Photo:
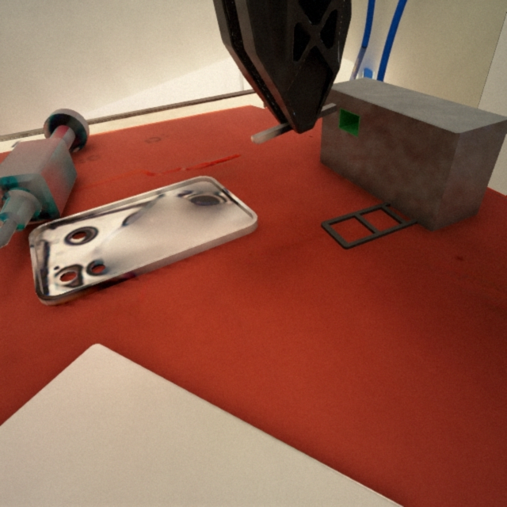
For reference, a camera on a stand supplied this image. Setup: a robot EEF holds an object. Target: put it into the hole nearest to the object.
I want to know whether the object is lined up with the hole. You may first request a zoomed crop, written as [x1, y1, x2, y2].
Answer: [250, 40, 390, 180]
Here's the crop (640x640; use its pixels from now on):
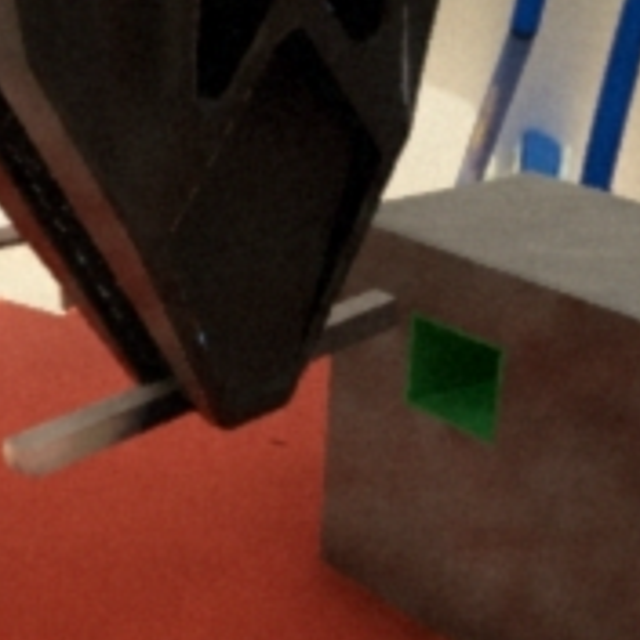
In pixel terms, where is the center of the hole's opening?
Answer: [452, 377]
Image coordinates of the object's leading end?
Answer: [395, 302]
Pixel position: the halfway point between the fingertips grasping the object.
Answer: [200, 398]
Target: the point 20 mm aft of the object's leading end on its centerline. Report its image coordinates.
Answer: [154, 401]
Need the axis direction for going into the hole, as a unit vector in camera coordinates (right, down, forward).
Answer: [0.90, -0.31, 0.31]
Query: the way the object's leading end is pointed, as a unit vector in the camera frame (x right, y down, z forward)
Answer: [0.88, -0.42, 0.20]
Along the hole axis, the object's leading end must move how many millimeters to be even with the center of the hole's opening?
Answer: 2.5 mm
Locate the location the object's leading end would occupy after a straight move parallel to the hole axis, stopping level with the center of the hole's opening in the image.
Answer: [423, 296]
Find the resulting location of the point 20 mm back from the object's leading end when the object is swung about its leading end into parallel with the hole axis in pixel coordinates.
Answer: [152, 356]
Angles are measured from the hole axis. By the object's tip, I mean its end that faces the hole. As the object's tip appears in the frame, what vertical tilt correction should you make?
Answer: Tip tilted down
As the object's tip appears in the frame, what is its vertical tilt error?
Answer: Tip tilted up
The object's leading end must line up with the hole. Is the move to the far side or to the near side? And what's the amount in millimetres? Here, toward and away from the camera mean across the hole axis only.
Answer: 2.0 mm to the near side
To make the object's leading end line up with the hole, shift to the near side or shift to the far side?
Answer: near side
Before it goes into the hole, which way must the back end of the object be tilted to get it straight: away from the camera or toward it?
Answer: The back end must be tilted 4° toward the camera.
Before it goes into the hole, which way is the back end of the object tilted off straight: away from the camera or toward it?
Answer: The back end is tilted 4° away from the camera.
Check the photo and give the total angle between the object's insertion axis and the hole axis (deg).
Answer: 9
